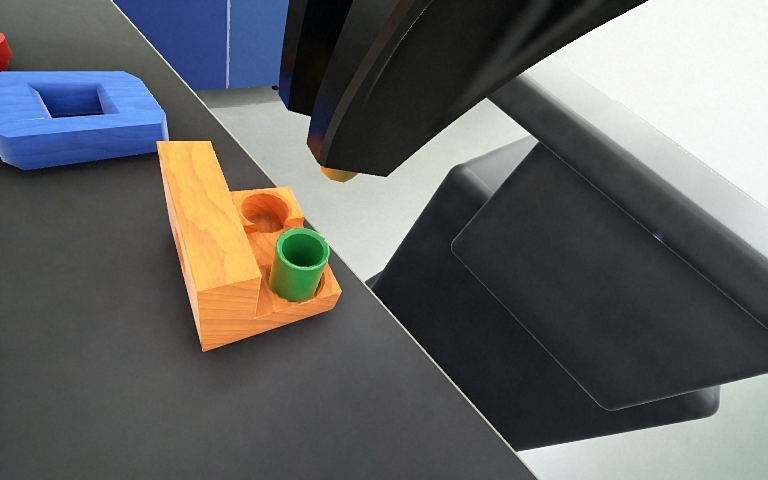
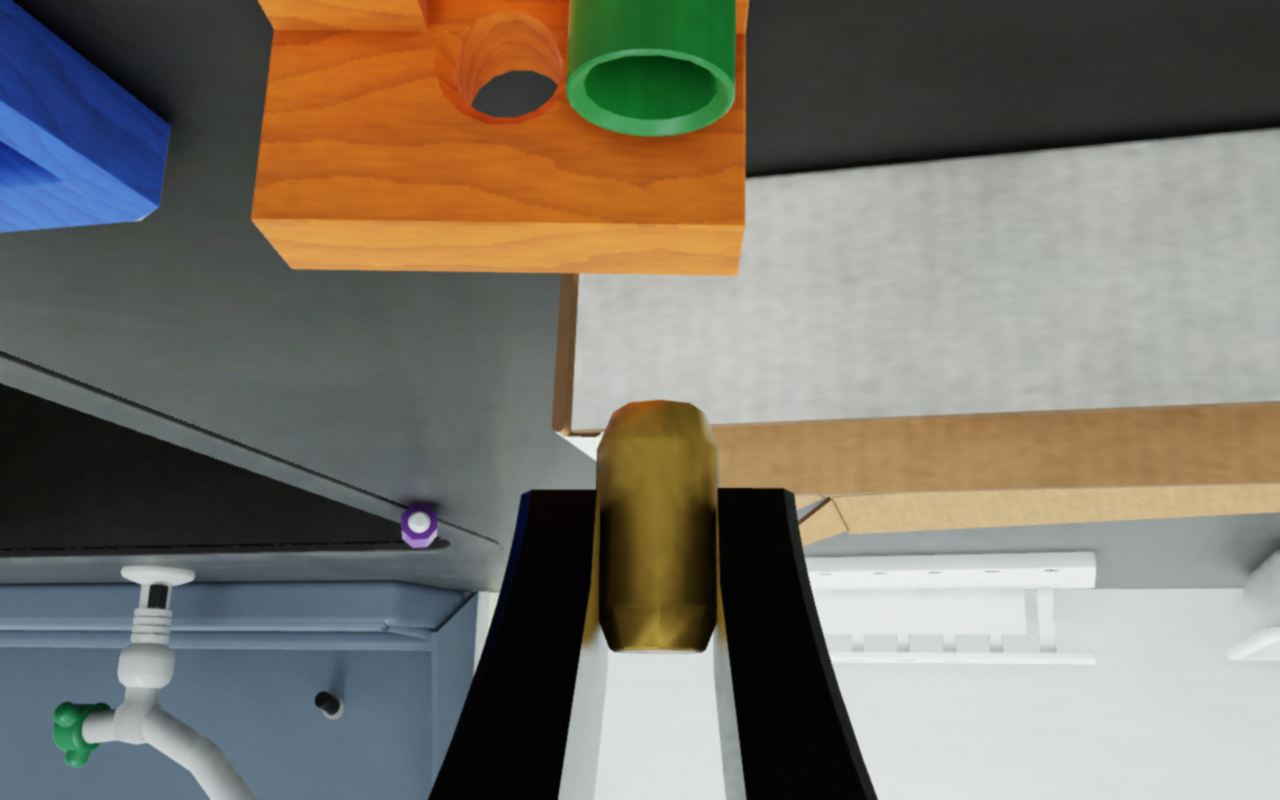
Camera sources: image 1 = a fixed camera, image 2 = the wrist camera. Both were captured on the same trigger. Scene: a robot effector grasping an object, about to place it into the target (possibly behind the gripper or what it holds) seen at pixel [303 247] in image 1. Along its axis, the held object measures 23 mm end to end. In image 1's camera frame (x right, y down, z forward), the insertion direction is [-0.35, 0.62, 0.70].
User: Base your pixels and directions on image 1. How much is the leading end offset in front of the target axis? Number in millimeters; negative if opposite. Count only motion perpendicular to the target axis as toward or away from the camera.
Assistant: 0.3
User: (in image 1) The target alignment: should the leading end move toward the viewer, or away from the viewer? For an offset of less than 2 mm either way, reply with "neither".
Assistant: neither
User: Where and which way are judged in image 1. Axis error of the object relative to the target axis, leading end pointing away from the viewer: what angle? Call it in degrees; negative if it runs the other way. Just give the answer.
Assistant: 1
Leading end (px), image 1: (337, 171)
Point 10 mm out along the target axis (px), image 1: (309, 228)
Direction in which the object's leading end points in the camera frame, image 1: [-0.35, 0.60, 0.72]
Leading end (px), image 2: (658, 409)
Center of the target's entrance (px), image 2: (650, 97)
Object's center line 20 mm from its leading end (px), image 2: (657, 619)
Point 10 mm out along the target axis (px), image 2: (647, 183)
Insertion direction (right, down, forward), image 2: [0.03, -0.96, 0.26]
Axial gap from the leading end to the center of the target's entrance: 34.8 mm
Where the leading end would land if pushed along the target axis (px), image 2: (666, 87)
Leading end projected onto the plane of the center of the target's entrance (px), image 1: (311, 250)
